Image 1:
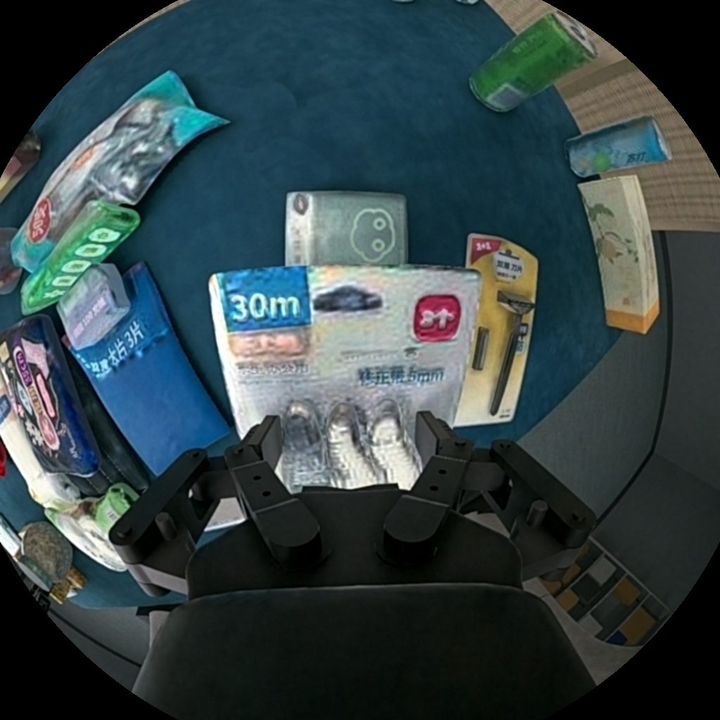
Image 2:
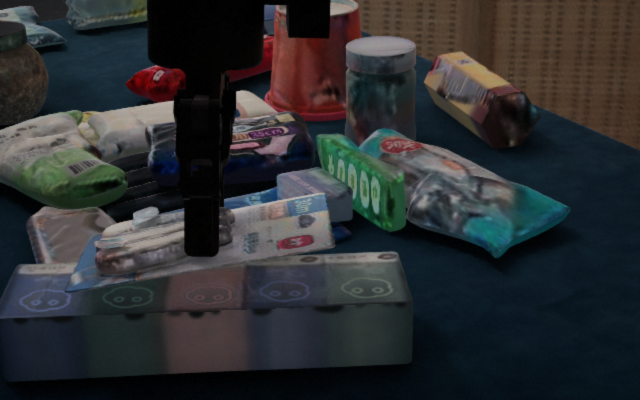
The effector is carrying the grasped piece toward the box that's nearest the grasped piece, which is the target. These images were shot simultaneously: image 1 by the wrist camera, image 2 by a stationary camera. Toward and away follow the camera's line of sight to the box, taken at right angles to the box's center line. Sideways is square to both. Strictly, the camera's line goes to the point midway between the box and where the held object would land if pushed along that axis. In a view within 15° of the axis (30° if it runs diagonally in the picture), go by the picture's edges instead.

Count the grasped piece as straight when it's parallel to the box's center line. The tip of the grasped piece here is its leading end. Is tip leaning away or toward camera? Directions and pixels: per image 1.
toward
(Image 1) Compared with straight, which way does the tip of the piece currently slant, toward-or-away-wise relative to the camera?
Toward the camera
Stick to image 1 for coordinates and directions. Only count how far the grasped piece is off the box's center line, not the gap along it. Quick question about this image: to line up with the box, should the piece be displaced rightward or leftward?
It should be displaced rightward.
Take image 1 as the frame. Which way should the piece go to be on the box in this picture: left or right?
right
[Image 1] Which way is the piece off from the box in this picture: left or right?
left
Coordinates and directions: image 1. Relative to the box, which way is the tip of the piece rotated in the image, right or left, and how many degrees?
Right, 11.6 degrees
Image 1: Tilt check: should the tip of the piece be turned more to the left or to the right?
left
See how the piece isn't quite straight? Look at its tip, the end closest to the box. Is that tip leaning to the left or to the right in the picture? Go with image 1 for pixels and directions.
Right
